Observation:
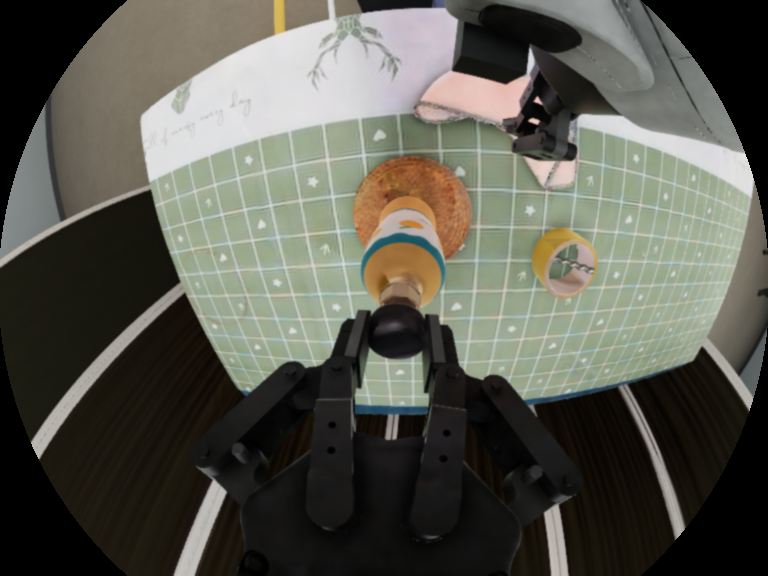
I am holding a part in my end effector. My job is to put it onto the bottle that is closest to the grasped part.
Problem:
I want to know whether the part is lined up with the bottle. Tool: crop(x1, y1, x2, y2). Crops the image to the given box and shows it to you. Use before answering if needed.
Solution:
crop(350, 260, 450, 360)
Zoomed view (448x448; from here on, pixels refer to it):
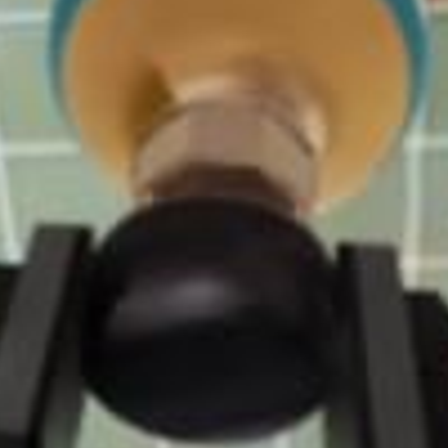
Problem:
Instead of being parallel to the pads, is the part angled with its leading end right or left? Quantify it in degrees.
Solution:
Right, 1 degree
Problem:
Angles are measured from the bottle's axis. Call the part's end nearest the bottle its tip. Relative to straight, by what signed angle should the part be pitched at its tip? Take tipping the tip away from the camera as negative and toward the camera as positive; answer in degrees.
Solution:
-13°
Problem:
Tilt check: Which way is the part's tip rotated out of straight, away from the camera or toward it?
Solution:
The tip is rotated 13° toward the camera.
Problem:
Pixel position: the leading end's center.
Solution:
(215, 268)
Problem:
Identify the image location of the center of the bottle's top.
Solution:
(220, 230)
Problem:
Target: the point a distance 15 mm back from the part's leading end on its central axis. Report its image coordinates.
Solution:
(207, 366)
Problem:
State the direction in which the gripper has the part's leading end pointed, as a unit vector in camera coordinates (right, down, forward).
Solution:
[0.10, -0.68, 0.73]
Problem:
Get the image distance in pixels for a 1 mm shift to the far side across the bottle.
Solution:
6.4
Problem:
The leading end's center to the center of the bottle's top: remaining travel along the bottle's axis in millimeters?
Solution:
7.9 mm
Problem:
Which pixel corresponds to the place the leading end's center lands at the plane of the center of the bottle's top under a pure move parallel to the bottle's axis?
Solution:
(218, 231)
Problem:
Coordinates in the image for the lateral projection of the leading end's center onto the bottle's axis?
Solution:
(217, 266)
